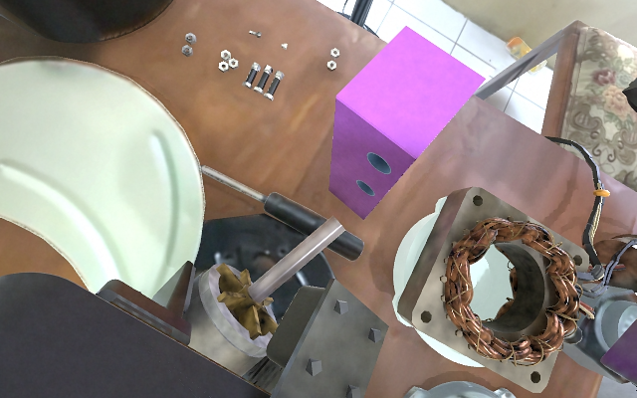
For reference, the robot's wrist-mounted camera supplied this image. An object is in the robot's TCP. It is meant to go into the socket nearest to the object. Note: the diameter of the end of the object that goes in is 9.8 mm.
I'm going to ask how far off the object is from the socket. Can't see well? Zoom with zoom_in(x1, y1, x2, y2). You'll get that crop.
zoom_in(270, 150, 400, 280)
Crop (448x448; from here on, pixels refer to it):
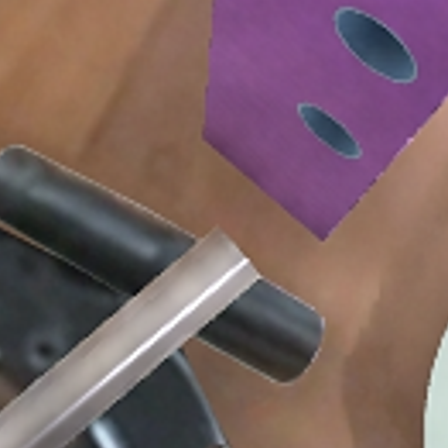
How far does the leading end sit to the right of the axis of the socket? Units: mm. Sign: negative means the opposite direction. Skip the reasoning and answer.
2
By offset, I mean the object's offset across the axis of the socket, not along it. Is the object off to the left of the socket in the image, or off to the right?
It's off to the right.
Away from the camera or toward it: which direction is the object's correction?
Away from the camera.
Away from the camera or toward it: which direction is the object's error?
Toward the camera.
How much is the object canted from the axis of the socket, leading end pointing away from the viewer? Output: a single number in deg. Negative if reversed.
-8
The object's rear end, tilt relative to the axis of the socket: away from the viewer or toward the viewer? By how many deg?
Away, 8 degrees
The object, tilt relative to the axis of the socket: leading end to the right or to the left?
Right
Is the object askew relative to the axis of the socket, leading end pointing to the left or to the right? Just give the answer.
Right
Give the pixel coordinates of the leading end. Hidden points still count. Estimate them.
(239, 250)
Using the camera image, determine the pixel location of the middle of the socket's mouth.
(329, 131)
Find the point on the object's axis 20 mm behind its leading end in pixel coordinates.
(137, 338)
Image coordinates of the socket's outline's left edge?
(300, 106)
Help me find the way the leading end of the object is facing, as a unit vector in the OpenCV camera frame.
[0.76, -0.65, 0.01]
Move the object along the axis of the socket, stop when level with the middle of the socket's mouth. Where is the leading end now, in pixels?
(344, 131)
